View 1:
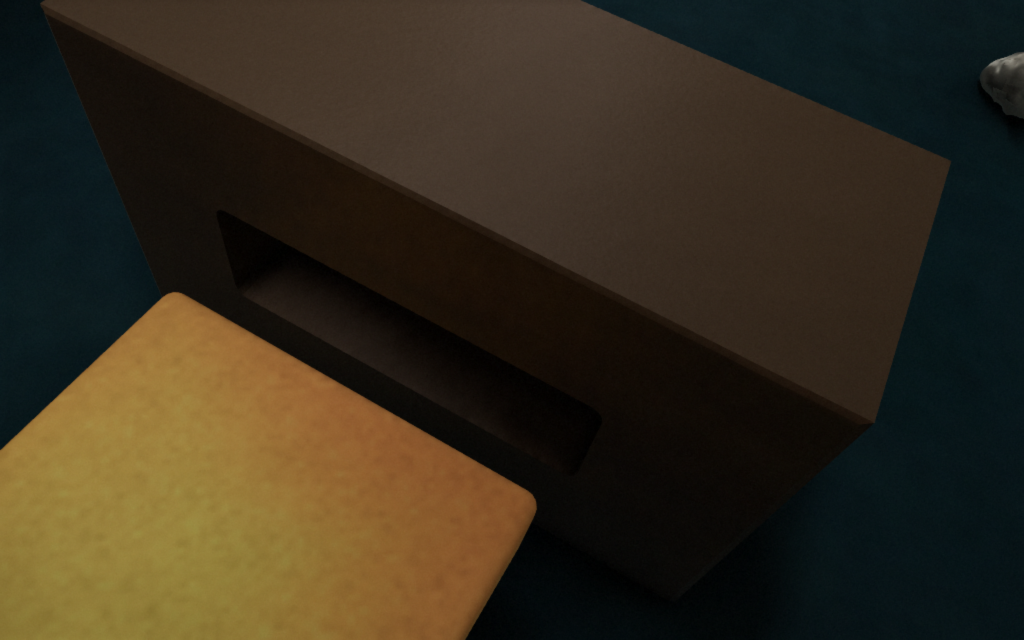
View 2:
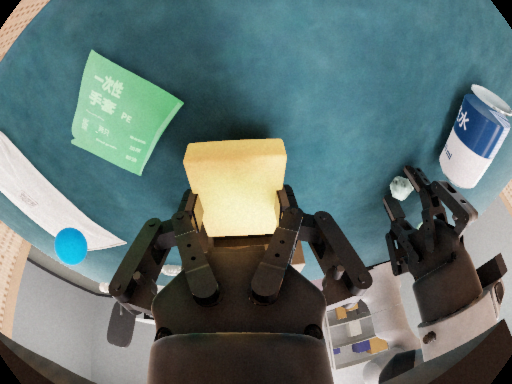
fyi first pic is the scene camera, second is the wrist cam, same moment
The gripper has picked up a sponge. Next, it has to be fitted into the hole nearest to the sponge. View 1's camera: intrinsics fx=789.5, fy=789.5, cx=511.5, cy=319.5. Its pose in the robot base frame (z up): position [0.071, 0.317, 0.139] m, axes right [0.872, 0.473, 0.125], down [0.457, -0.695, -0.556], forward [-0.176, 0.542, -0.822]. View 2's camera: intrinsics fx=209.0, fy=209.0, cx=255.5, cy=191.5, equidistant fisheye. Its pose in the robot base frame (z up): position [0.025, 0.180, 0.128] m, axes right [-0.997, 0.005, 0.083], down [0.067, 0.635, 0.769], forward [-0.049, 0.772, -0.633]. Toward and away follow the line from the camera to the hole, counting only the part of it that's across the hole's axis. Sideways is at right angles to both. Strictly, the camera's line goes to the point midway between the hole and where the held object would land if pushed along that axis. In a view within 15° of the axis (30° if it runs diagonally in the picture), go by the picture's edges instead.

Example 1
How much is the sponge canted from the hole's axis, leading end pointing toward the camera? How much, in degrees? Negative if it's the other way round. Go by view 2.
0
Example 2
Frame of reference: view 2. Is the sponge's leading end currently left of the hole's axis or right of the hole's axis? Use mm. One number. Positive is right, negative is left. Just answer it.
+0.4
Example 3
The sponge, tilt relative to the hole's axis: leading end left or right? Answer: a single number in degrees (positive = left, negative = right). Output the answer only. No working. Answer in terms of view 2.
0
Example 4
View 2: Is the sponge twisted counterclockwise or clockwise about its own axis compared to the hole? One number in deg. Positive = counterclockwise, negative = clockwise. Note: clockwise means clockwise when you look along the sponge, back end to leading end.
-1
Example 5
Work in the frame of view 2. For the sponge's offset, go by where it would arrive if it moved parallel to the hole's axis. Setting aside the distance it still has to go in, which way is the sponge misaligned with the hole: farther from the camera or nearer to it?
Farther
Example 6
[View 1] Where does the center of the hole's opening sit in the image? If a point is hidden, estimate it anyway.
(398, 346)
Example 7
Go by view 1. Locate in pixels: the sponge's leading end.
(351, 413)
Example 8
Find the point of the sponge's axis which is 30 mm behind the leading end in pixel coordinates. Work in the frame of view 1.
(228, 575)
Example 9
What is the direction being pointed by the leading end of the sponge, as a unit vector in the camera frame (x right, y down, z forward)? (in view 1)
[0.47, -0.70, 0.54]
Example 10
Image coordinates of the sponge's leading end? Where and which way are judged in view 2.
(241, 227)
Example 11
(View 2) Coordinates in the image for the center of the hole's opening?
(241, 235)
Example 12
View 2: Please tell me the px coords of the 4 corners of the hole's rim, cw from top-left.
(208, 227), (274, 223), (277, 243), (208, 247)
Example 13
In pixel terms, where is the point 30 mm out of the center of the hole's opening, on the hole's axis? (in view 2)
(239, 220)
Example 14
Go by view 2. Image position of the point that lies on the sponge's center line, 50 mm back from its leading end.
(237, 196)
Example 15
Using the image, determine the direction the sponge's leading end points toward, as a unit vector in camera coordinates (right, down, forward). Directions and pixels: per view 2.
[0.01, 0.64, 0.77]
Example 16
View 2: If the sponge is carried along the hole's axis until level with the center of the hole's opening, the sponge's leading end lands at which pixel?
(242, 233)
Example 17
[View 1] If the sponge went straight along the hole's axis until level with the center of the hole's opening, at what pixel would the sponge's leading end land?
(397, 353)
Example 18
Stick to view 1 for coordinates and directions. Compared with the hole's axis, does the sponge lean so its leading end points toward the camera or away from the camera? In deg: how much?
0 degrees
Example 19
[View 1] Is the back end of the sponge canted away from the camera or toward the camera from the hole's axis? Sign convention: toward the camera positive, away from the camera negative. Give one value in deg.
0
